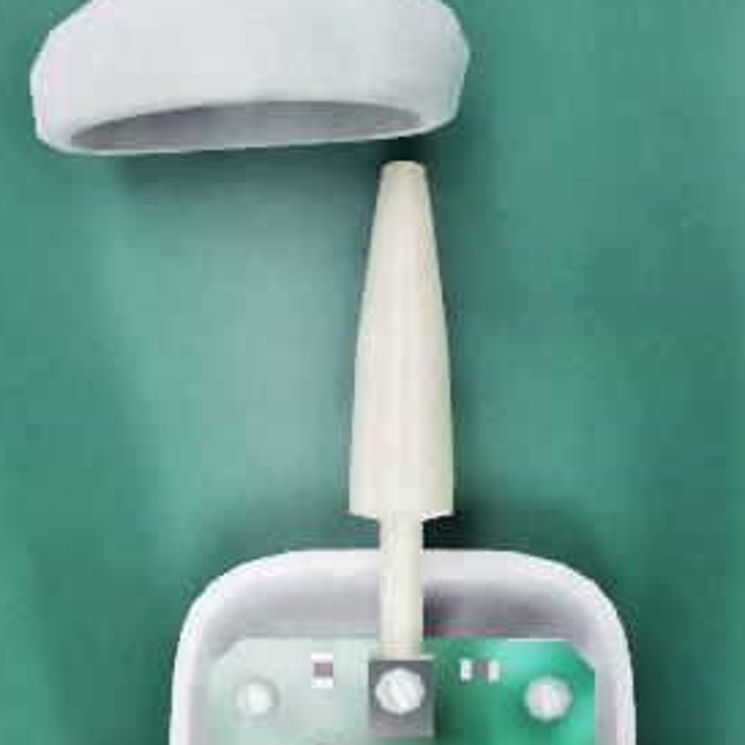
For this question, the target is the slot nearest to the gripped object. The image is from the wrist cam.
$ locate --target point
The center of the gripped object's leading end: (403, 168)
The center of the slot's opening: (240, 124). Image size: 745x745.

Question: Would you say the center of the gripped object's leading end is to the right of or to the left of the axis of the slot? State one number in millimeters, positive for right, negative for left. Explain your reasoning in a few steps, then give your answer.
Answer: Leading end at (403, 168), slot at (240, 124)
Gap along the axis ≈ 1.6 mm
Pushed straight in, it lands at (404, 147)
Its miss has a component of 164.4 px right
Scale that way ≈ 15.73 px/mm
Offset = 164.4 / 15.73 = 10.5 mm
Answer: 10.5
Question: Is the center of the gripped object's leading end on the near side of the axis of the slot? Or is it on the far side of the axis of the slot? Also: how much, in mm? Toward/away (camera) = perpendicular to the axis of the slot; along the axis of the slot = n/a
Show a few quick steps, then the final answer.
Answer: Leading end at (403, 168), slot at (240, 124)
Gap along the axis ≈ 1.6 mm
Pushed straight in, it lands at (404, 147)
Its miss has a component of 22.8 px to the far side
Scale that way ≈ 4.06 px/mm
Offset = 22.8 / 4.06 = 5.6 mm
Answer: far side, 5.6 mm
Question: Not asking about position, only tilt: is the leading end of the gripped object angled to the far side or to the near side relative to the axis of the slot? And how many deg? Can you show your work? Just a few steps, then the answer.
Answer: If it were straight, the gripped object would be seen about 76° from end-on
It's seen about 66° from end-on
Its rear end leans 76 - 66 = 10° to the near side, so its leading end points to the far side
Answer: far side, 10 deg
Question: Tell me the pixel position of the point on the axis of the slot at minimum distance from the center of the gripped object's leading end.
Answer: (239, 147)
